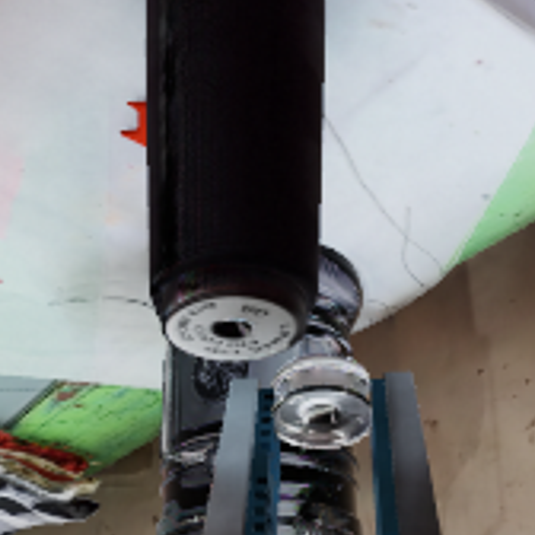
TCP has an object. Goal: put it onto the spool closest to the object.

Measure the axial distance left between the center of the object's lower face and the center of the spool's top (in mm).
11.9 mm
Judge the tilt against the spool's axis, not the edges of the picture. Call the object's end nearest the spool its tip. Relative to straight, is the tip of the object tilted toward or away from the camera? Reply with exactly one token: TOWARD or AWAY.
AWAY
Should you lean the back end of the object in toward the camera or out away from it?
away
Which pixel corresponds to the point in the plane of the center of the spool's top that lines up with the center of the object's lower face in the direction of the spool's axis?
(319, 334)
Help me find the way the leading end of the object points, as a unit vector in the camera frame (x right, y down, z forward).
[0.02, -0.84, 0.54]
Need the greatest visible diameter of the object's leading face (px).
98 px
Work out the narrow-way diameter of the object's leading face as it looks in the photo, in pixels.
59 px
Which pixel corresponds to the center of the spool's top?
(234, 329)
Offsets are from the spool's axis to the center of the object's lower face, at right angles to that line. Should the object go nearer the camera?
Yes
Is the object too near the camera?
No
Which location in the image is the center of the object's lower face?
(321, 383)
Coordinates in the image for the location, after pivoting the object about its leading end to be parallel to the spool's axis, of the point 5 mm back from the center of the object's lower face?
(322, 405)
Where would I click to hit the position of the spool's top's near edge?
(230, 290)
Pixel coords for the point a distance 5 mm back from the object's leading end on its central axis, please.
(321, 402)
